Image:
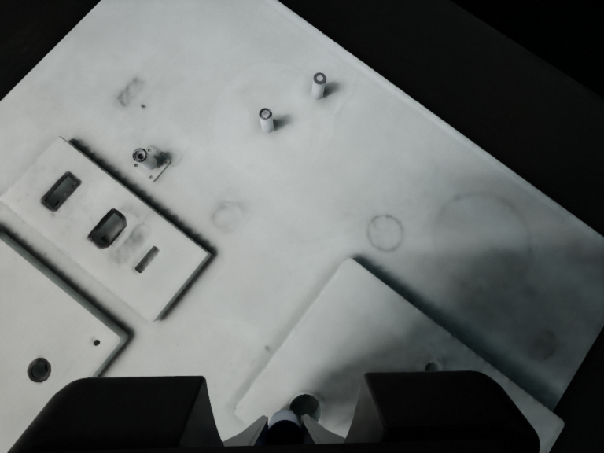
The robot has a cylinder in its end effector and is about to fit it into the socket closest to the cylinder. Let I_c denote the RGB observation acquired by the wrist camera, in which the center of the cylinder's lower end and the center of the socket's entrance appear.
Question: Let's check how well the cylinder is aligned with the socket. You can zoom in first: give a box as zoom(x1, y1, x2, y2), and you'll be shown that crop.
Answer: zoom(230, 333, 350, 453)
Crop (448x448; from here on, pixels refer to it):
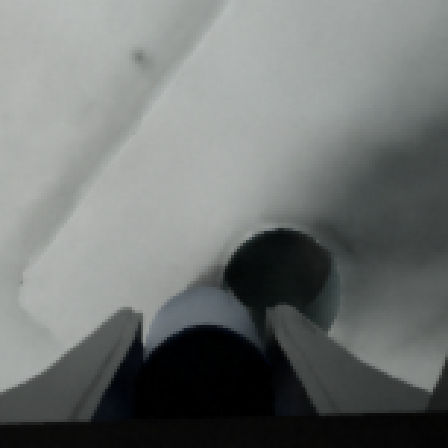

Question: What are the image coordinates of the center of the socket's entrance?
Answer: (281, 292)

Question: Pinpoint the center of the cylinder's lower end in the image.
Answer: (201, 350)

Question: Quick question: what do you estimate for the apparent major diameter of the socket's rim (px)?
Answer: 128 px

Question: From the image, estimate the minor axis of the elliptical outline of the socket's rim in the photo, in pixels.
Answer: 118 px

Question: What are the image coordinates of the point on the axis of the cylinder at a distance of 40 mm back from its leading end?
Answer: (204, 398)

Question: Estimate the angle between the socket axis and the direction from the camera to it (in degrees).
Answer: 22°

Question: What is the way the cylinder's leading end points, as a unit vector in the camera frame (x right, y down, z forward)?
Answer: [-0.06, 0.42, 0.91]

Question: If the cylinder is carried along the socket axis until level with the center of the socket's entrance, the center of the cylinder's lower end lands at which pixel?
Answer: (202, 329)

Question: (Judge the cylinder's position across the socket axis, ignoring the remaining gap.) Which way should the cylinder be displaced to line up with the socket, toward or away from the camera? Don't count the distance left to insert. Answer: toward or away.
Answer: toward

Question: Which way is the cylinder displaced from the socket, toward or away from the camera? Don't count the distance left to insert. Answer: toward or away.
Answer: away

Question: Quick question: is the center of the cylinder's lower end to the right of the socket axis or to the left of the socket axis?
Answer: left

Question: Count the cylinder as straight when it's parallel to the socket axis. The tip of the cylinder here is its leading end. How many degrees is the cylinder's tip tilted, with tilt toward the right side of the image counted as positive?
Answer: -2°

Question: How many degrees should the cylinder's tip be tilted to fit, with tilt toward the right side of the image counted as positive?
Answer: 2°

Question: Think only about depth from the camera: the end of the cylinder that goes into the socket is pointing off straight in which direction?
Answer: Away from the camera
